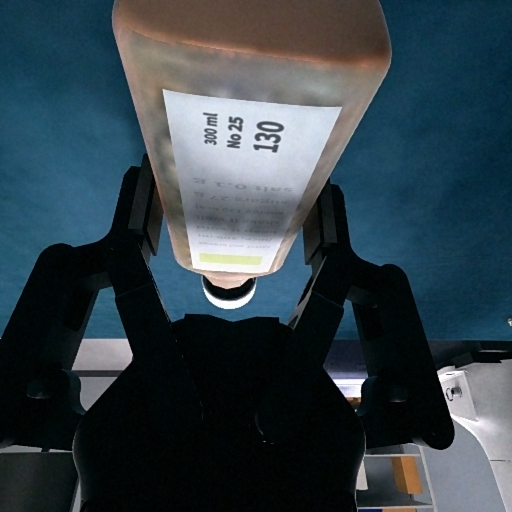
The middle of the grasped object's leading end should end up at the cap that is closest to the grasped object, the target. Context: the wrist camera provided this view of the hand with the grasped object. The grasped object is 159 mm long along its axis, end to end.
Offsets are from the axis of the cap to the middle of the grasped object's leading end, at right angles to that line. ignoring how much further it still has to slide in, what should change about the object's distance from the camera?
make it farther

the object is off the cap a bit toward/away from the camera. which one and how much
toward, 1.7 mm

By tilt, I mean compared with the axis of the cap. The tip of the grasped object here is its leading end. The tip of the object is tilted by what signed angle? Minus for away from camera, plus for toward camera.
-8°

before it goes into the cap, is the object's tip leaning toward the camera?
no

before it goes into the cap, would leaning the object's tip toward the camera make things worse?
no

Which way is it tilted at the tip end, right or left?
left
